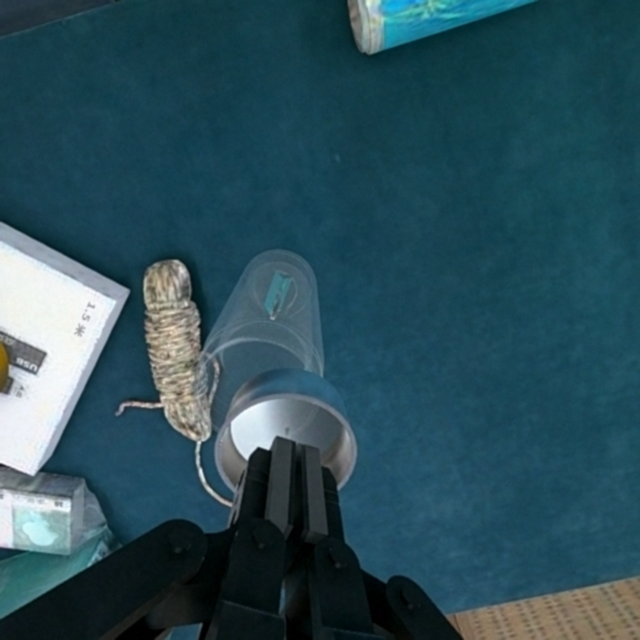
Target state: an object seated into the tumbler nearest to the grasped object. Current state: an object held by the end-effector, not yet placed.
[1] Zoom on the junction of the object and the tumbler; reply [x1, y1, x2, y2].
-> [170, 250, 460, 540]
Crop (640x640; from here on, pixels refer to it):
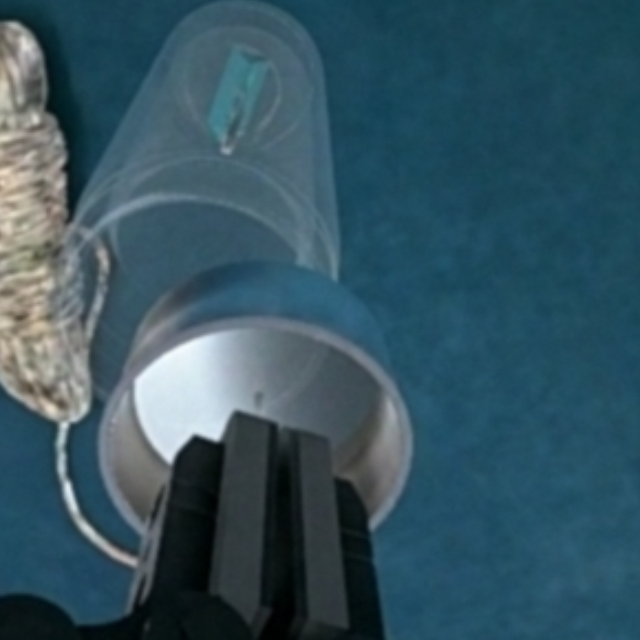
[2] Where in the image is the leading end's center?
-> (259, 375)
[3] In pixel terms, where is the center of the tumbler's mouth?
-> (193, 317)
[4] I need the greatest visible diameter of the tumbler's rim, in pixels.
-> 253
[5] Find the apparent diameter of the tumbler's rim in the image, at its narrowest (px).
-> 216
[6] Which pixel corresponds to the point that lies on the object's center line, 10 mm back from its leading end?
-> (258, 409)
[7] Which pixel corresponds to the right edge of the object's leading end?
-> (387, 388)
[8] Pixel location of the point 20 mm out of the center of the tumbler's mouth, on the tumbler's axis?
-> (182, 370)
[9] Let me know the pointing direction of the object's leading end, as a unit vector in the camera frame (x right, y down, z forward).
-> [-0.05, -0.36, 0.93]
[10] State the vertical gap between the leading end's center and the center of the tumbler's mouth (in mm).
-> 31.8
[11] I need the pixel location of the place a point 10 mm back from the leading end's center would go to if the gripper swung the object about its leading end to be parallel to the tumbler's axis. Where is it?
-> (257, 409)
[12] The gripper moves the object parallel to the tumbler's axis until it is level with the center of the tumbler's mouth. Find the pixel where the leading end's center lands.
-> (265, 289)
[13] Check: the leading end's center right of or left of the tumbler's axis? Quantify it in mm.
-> 14.6 mm right
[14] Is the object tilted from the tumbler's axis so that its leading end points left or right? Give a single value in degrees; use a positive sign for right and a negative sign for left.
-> -1
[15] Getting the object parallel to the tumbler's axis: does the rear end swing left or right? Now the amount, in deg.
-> 1° left
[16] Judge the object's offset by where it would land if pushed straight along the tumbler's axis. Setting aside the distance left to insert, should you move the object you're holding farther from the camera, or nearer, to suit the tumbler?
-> Farther
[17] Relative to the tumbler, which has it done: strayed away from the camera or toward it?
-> toward
